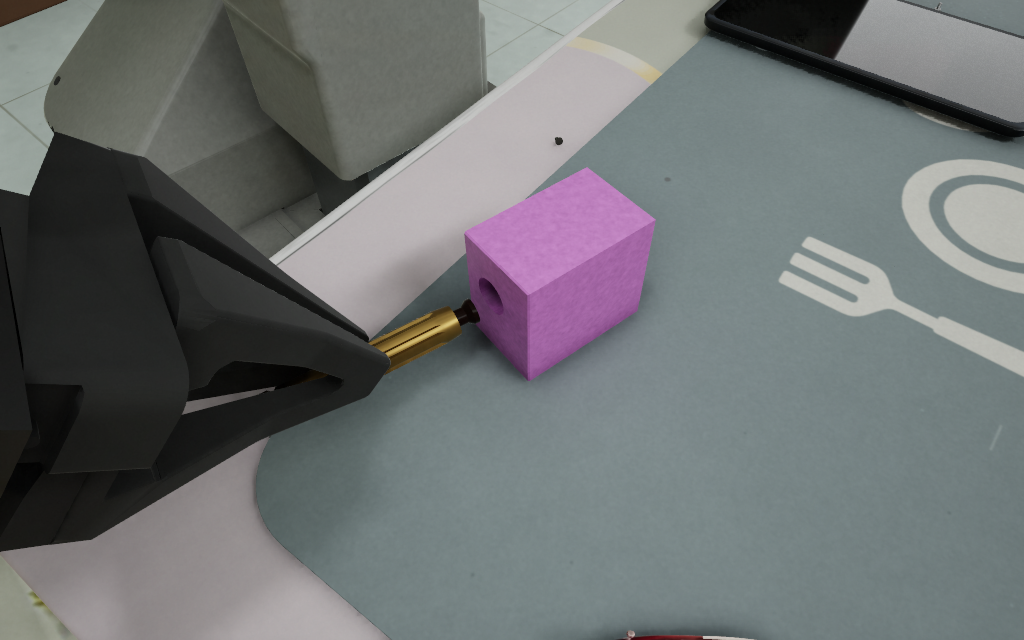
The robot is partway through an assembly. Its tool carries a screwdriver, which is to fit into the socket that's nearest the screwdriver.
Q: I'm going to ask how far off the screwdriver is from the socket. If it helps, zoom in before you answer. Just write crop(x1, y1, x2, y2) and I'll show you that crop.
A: crop(390, 230, 540, 380)
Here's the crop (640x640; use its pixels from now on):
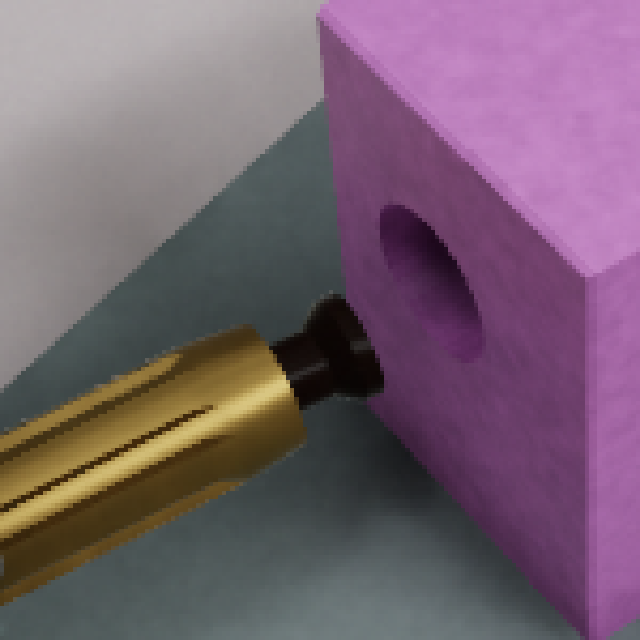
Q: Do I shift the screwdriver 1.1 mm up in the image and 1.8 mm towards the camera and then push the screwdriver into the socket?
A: Not yet. Tilt the screwdriver's rear end 4° down in the image and 6° towards the camera, pivoting on its leading end. Then make that move, and slide it straight in.
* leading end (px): [360, 341]
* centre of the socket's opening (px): [430, 283]
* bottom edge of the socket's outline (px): [476, 361]
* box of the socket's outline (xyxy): [378, 202, 484, 362]
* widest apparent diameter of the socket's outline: 180 px
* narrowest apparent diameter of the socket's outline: 64 px
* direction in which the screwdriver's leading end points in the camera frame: [0.86, -0.44, 0.27]
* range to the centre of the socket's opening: 20.3 cm
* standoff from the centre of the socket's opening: 6.1 mm
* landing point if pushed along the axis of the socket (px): [430, 300]
